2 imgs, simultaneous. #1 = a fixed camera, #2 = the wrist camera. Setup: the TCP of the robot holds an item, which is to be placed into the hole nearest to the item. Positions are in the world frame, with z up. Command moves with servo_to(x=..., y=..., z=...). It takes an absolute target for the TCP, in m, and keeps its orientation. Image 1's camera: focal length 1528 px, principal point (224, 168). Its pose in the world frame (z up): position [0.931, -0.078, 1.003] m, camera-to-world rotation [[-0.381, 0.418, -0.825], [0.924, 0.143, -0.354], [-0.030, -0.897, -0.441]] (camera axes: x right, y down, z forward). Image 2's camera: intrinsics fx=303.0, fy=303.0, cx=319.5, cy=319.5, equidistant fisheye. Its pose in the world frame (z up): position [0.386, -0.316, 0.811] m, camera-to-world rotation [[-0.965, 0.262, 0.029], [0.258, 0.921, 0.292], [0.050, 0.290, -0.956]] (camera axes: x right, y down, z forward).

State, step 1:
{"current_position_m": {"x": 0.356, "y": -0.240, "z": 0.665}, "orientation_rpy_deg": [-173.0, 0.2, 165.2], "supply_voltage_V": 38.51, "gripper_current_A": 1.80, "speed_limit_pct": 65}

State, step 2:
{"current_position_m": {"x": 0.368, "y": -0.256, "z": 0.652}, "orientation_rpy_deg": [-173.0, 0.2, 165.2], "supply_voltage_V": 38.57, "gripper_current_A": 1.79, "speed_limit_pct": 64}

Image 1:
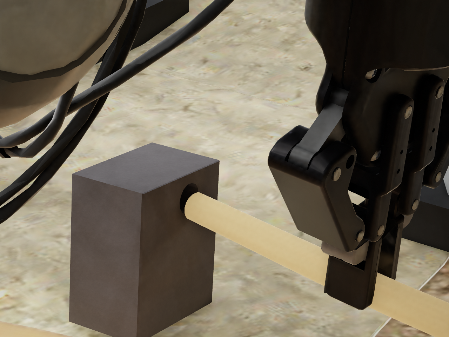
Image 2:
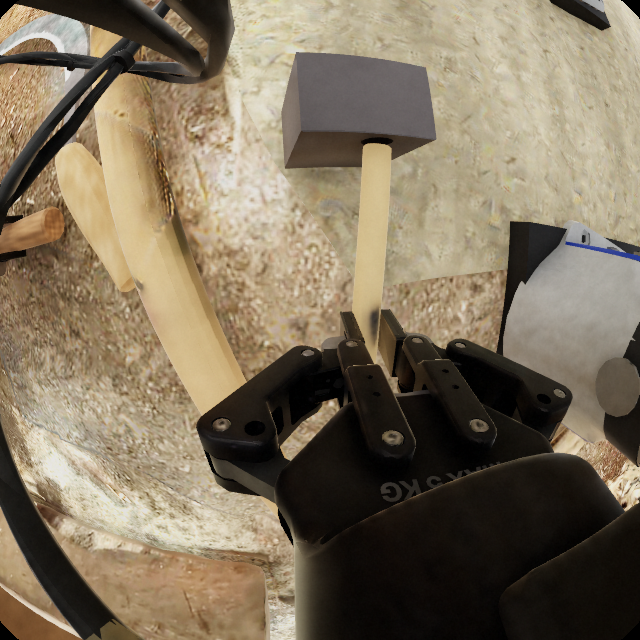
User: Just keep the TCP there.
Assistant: servo_to(x=0.368, y=-0.256, z=0.652)

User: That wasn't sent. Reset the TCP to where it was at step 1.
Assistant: servo_to(x=0.356, y=-0.240, z=0.665)
